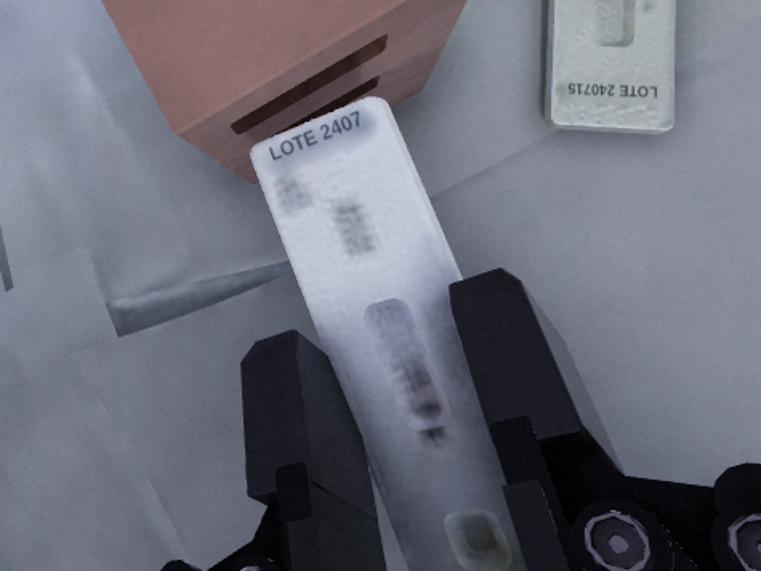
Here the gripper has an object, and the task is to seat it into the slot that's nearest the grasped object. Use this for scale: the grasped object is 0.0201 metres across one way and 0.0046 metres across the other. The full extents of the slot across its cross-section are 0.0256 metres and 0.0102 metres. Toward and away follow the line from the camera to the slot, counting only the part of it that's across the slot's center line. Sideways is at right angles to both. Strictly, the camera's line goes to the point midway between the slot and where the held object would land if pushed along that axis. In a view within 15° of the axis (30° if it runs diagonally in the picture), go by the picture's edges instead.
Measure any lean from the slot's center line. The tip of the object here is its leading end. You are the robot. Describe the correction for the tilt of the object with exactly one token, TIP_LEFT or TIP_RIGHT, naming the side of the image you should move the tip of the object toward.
TIP_LEFT

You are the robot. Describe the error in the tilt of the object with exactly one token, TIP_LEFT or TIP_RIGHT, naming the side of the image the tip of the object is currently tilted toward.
TIP_RIGHT

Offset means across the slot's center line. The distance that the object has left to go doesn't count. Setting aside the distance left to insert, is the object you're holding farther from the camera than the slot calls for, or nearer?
Nearer

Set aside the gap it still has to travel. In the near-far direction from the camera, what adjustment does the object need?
Move it farther from the camera.

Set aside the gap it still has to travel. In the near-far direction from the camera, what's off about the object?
It's too near the camera.

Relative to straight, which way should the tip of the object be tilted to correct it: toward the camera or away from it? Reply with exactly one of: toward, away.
away

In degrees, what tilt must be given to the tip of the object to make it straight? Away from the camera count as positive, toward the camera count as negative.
+3°

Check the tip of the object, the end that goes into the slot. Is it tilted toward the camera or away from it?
Toward the camera

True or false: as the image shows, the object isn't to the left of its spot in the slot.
False
